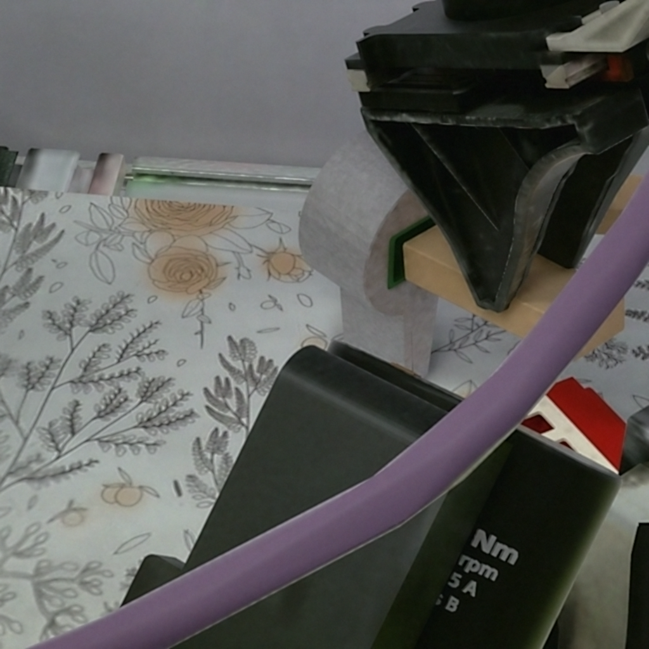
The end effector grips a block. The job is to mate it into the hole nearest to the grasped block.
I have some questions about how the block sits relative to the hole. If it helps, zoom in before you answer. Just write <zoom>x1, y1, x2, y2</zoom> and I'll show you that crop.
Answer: <zoom>289, 110, 649, 470</zoom>
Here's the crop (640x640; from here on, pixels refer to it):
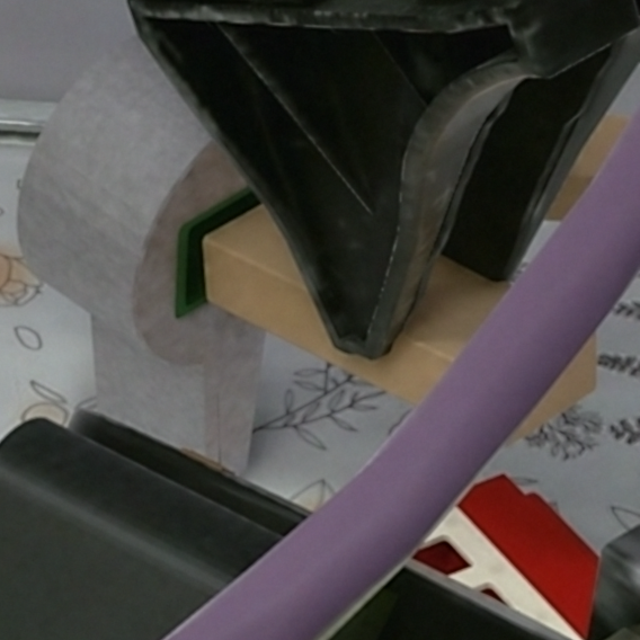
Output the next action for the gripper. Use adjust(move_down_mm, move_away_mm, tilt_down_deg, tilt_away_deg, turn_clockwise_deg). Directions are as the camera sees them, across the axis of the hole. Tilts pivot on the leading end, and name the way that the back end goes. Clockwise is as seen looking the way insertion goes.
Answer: adjust(-0.3, 0.7, 6, 8, -1)
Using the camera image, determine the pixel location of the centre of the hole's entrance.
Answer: (242, 235)
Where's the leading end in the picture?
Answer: (251, 242)
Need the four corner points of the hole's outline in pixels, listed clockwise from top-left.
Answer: (188, 228), (300, 162), (295, 241), (184, 308)
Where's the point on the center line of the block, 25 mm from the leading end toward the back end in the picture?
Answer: (346, 288)
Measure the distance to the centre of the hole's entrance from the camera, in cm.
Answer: 68.2 cm
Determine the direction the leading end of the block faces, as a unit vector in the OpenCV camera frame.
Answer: [-0.66, -0.36, 0.65]
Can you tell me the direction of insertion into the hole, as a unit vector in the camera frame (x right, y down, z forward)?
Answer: [-0.68, -0.48, 0.54]
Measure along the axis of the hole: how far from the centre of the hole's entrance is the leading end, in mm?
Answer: 3 mm
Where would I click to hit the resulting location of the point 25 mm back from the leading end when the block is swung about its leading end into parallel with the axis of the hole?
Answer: (347, 304)
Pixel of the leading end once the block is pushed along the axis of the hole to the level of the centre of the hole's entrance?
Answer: (240, 235)
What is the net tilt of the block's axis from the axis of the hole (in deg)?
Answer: 9
